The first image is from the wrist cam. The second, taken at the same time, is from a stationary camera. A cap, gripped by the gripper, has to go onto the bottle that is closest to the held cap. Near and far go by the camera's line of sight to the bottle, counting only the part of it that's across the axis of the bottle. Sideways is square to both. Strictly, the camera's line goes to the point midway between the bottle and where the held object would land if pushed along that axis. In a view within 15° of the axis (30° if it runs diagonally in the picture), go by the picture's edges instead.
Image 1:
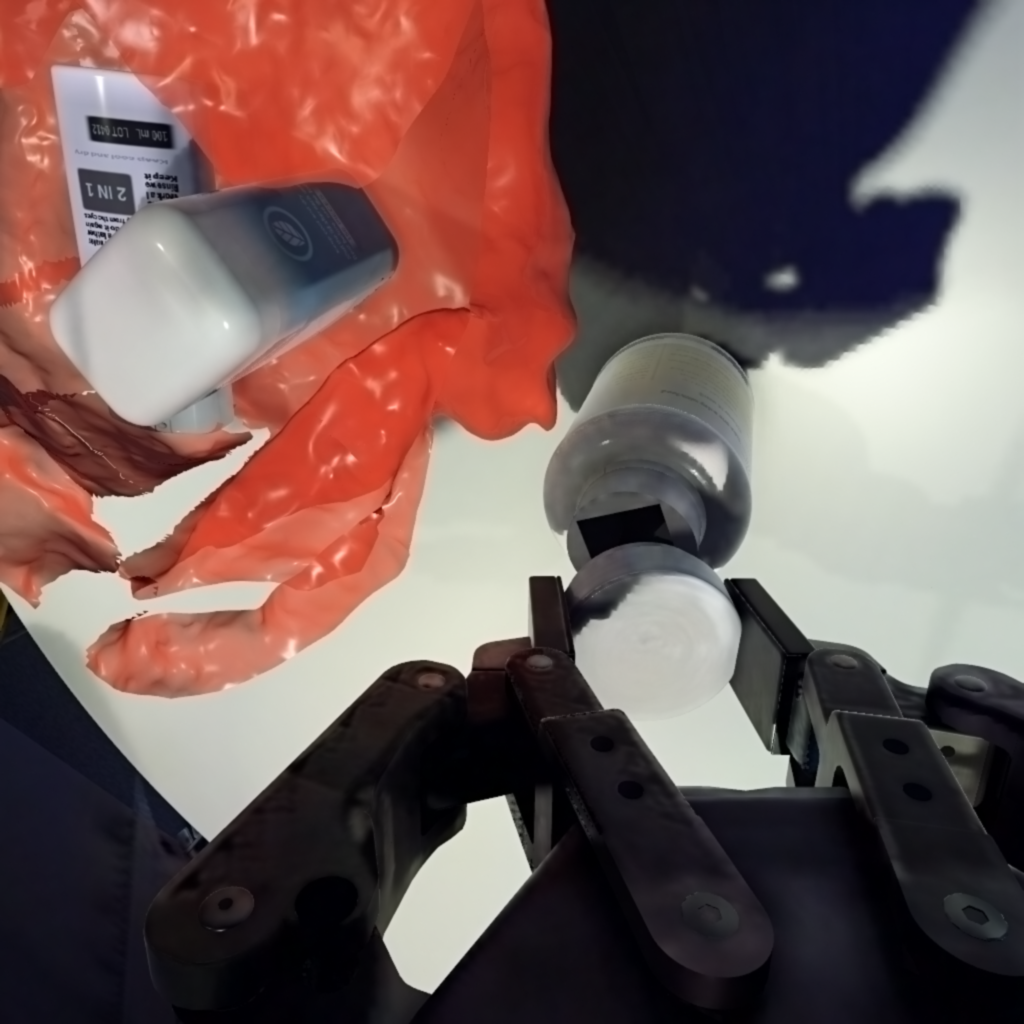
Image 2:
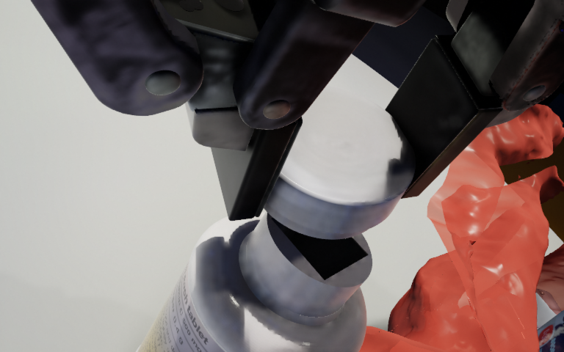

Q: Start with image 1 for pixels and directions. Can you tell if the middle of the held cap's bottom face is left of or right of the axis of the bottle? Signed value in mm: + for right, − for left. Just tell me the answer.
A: 5.7

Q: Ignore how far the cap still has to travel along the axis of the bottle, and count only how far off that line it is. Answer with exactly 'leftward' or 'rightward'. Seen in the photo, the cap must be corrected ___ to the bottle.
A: leftward

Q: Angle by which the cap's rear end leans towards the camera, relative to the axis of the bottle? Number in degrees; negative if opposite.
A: 7

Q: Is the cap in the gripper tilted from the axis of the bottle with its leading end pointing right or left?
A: Left

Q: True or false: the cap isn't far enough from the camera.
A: False

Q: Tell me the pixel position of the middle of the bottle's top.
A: (630, 549)

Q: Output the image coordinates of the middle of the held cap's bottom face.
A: (639, 610)

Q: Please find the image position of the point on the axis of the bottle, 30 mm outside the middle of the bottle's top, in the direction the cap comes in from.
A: (608, 625)

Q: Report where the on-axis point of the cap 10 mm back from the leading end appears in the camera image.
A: (646, 635)

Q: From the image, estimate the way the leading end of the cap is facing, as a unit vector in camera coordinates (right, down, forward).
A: [0.01, -0.44, 0.90]

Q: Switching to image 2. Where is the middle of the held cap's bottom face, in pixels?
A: (317, 180)

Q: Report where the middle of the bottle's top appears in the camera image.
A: (321, 236)

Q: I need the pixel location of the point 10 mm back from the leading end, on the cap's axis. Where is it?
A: (329, 153)

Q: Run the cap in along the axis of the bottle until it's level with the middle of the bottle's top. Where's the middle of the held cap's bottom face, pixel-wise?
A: (295, 212)

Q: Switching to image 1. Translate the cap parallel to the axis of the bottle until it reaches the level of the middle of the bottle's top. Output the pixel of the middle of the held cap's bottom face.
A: (646, 580)

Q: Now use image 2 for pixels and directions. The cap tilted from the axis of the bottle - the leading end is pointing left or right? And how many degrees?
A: 7° right

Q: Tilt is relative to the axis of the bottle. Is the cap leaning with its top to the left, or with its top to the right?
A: Top to the left

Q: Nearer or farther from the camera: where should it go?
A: nearer

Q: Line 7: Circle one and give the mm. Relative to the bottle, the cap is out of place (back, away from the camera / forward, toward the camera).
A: Back, away from the camera, 2.0 mm
